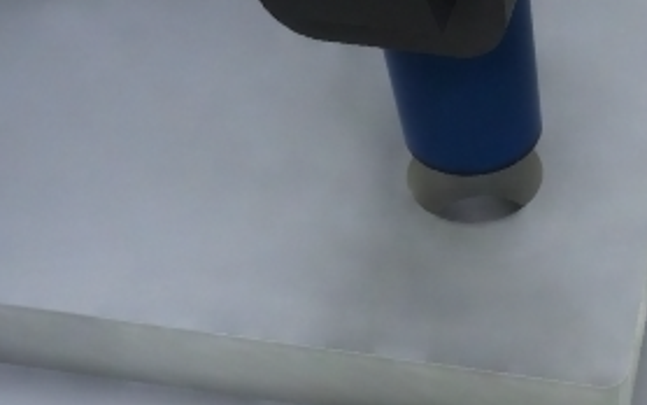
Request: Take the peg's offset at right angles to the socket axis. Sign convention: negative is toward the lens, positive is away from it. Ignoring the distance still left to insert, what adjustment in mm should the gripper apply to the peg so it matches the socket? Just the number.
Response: 8.0
